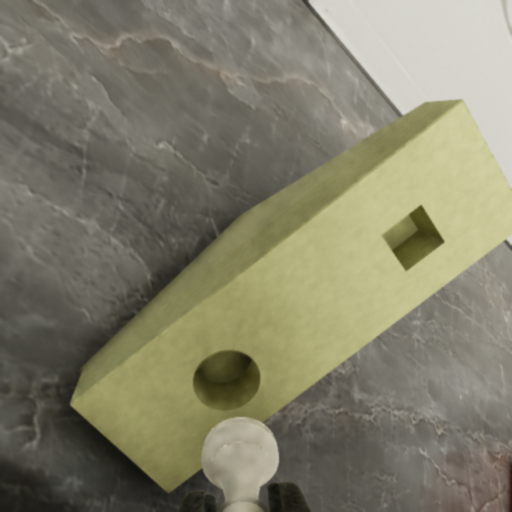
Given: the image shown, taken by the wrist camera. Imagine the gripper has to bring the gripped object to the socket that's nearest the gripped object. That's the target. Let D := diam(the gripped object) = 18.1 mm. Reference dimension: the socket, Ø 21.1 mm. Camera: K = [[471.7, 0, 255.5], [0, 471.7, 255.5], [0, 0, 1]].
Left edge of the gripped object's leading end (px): (203, 452)
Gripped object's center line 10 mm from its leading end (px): (240, 476)
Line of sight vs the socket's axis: 31°
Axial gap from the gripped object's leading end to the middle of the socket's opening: 34.0 mm
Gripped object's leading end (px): (239, 446)

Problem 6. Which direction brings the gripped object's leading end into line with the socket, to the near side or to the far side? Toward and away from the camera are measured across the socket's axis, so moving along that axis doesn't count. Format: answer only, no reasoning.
Far side

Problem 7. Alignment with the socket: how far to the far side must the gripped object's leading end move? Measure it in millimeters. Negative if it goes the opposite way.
+2.0
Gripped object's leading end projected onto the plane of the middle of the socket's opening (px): (226, 375)

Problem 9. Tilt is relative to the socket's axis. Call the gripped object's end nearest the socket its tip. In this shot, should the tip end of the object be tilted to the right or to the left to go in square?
It should be tilted to the left.

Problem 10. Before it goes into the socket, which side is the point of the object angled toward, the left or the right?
It's angled toward the right.
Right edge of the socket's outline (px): (260, 374)
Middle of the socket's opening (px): (227, 380)
